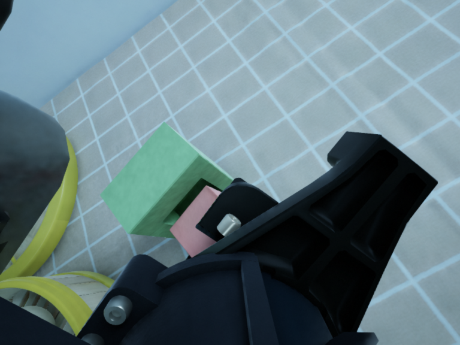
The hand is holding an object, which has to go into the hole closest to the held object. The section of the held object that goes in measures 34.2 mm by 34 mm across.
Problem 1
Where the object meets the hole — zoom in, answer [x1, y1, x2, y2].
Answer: [160, 140, 280, 260]
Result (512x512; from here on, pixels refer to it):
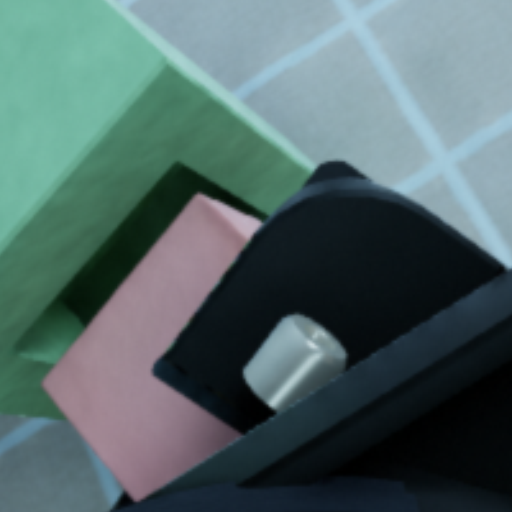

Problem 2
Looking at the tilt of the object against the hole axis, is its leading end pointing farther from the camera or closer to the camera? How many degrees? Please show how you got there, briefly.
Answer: If it were straight, the object would be seen about 66° from end-on
It's seen about 64° from end-on
Its tail end leans 66 - 64 = 2° closer to the camera, so its leading end points farther from the camera
Answer: 2° farther

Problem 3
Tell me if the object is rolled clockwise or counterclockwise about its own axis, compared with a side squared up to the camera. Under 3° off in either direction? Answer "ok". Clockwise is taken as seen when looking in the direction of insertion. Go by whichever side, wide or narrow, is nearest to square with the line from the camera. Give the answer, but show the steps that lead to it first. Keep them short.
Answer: Across its leading end, its midline runs from [104, 391] to [251, 214]
Square to the camera, that would run from [90, 386] to [260, 223]
So it's rolled about 15° counterclockwise
Answer: counterclockwise

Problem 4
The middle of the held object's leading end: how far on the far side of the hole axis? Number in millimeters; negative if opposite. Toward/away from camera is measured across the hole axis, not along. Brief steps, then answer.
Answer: Leading end at [177, 303], hole at [149, 279]
Gap along the axis ≈ 6.8 mm
Pushed straight in, it lands at [148, 273]
Its miss has a component of 5.1 px closer to the camera
Scale that way ≈ 2.96 px/mm
Offset = 5.1 / 2.96 = 1.7 mm
Answer: -1.7

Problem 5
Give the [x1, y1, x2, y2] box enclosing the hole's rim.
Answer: [4, 159, 270, 377]

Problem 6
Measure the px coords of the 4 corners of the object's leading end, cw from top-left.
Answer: [196, 189], [296, 235], [161, 397], [35, 383]

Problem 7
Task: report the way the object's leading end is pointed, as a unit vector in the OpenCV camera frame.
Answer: [-0.67, -0.59, 0.46]
